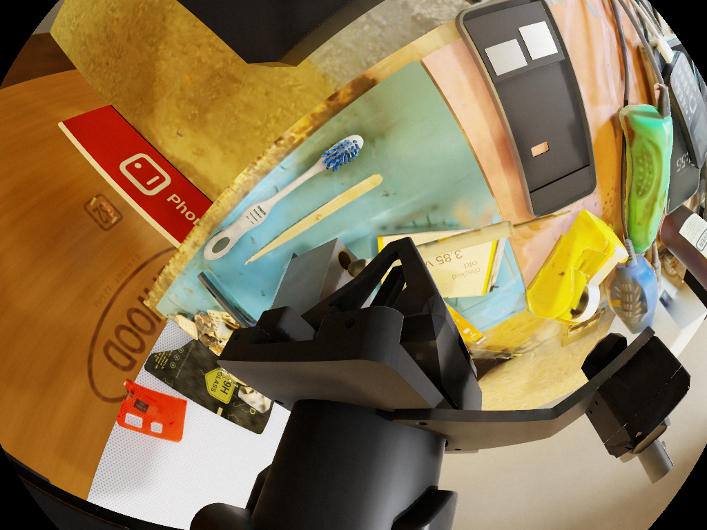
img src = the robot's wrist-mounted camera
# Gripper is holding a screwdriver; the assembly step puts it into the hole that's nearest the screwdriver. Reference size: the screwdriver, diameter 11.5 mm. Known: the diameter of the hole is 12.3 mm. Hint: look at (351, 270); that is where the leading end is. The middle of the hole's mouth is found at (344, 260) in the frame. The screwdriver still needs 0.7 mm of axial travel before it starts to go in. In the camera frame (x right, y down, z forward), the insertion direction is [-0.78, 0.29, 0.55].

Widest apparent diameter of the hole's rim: 19 px
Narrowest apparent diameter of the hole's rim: 11 px
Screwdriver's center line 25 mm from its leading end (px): (385, 261)
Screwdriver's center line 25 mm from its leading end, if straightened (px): (385, 258)
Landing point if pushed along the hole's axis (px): (351, 270)

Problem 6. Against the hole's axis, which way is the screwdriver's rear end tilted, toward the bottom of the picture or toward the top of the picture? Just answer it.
Down

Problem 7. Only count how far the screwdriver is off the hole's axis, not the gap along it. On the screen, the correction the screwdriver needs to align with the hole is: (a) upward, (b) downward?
(a) upward

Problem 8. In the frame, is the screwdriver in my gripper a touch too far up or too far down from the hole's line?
down
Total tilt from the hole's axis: 4°
